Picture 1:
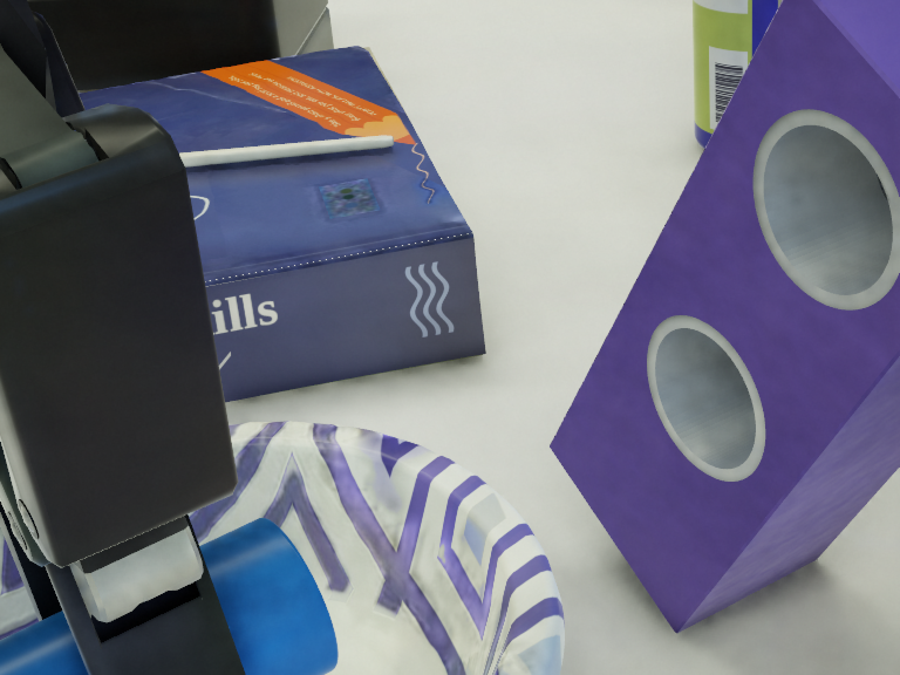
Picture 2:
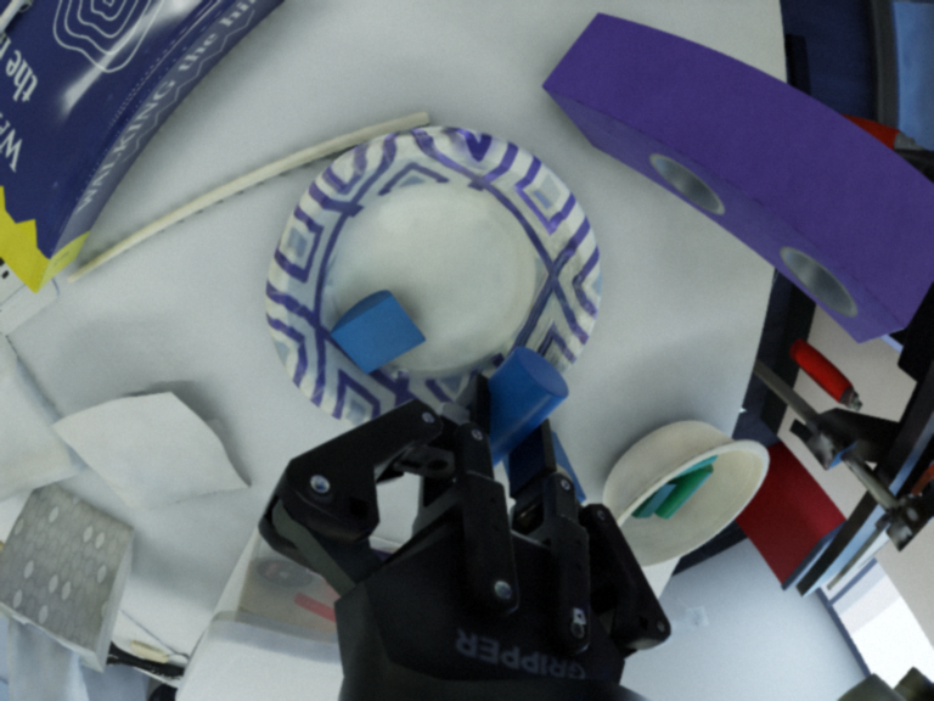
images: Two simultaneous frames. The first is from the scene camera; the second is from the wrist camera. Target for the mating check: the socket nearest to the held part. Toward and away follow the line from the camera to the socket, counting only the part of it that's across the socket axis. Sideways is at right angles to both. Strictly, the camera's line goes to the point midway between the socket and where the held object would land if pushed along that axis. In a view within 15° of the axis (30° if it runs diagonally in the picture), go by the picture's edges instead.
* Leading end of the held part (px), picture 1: (297, 592)
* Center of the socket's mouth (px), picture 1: (703, 399)
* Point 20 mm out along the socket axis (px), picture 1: (624, 434)
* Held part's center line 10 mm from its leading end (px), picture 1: (246, 619)
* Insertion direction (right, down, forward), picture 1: [0.83, -0.32, 0.45]
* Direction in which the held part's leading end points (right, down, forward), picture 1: [0.84, -0.38, 0.40]
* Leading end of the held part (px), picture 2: (543, 370)
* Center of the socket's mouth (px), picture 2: (686, 184)
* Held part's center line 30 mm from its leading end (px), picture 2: (498, 418)
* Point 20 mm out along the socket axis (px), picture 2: (657, 224)
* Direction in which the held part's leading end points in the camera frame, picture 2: [0.58, -0.70, -0.41]
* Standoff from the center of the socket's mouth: 0.0930 m
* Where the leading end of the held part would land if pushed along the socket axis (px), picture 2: (685, 185)
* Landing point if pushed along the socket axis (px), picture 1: (707, 408)

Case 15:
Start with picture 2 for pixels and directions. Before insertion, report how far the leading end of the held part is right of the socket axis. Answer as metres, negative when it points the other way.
-0.0001

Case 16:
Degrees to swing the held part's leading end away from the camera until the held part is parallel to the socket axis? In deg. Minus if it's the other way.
3

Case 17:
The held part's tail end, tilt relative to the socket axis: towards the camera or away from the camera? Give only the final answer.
Away

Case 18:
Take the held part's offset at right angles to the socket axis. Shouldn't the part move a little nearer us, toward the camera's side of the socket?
Yes

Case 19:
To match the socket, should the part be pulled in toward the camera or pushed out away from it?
Pulled in

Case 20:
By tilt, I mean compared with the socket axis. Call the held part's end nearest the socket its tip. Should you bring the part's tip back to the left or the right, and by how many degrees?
The left, 4°

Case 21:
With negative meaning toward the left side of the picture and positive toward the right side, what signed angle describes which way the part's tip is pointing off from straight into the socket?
+4°

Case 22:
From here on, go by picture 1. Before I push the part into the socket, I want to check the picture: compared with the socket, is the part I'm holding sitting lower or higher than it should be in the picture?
lower
